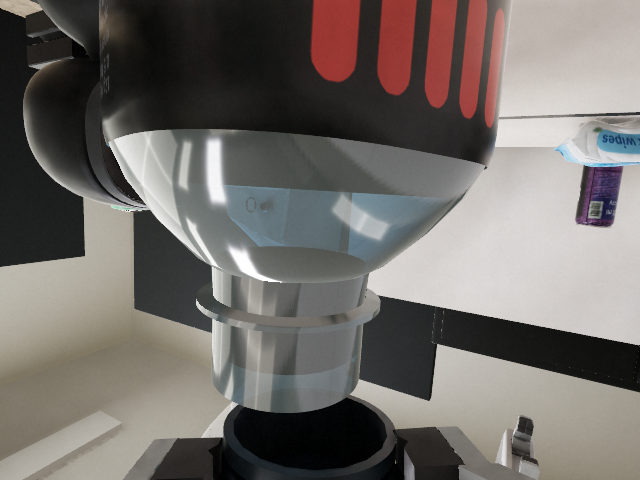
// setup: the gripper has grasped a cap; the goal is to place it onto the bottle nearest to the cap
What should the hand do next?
Tilt the cap's rear end 8° away from the camera, pivoting on its leading end. Move the cap 6 mm left. Then slide it straight on.
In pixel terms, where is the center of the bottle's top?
[286, 368]
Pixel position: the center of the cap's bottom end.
[310, 421]
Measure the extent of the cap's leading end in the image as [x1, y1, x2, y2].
[223, 387, 396, 477]
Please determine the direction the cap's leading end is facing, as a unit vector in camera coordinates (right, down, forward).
[0.06, -1.00, 0.00]
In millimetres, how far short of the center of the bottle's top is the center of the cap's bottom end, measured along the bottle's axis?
13 mm
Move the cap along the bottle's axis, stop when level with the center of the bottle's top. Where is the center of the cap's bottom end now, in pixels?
[313, 369]
